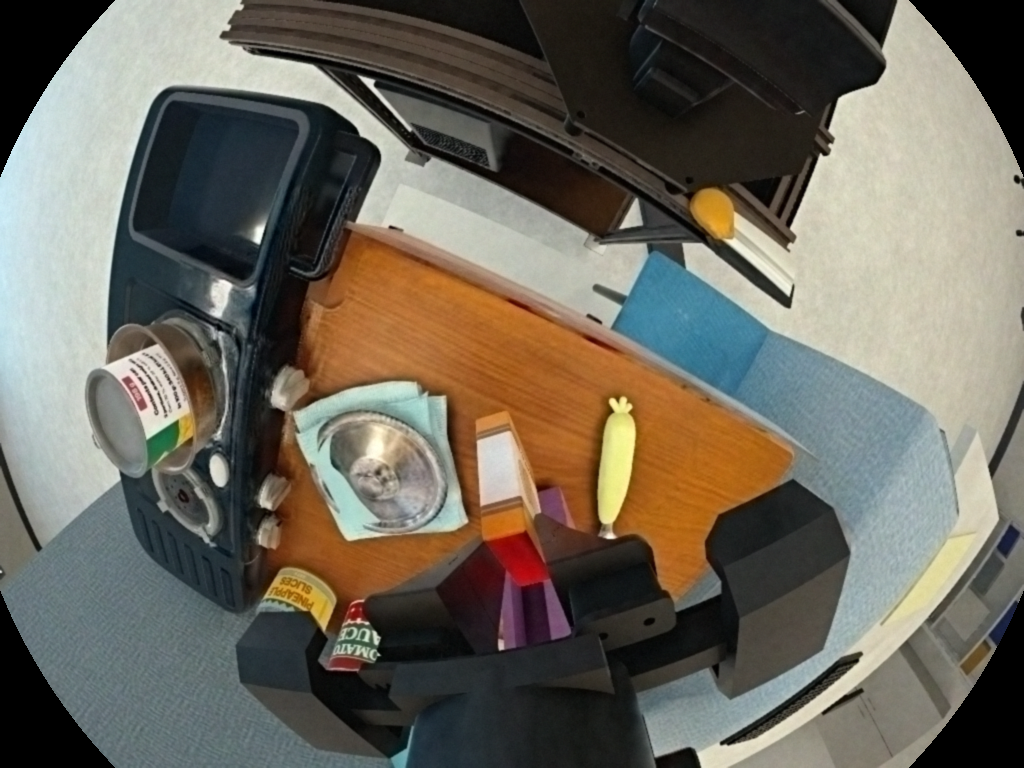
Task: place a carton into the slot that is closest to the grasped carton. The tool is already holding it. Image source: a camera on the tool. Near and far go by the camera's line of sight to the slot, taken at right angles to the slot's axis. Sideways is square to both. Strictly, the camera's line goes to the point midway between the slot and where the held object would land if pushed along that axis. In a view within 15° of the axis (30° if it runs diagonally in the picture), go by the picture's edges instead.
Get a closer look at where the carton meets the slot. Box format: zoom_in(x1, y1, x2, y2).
zoom_in(410, 380, 790, 760)
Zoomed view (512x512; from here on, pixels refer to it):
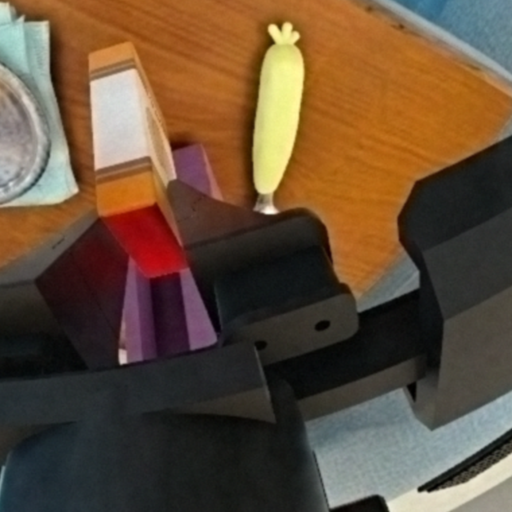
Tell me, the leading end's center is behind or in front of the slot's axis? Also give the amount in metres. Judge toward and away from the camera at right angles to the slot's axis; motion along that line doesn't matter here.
0.0206 m behind
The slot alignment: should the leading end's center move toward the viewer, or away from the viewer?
Toward
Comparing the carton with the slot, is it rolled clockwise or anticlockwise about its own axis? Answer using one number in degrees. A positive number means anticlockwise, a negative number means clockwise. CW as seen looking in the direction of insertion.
1
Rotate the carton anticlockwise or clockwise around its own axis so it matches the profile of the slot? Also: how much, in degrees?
1° clockwise
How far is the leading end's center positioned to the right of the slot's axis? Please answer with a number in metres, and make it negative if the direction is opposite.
0.0201
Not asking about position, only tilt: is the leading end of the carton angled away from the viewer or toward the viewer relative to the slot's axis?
Away
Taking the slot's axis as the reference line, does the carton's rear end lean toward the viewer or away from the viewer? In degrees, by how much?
4° toward
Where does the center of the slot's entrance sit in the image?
(159, 291)
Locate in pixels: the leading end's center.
(157, 192)
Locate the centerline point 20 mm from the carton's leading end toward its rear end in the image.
(142, 164)
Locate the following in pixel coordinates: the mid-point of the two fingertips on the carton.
(150, 195)
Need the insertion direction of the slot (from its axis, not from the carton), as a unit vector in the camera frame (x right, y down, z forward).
[0.32, 0.80, 0.51]
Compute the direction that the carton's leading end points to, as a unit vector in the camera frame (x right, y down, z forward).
[0.30, 0.77, 0.57]
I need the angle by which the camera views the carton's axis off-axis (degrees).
35
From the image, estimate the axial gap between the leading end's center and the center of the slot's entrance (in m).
0.0322
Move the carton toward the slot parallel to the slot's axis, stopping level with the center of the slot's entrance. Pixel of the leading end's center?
(179, 233)
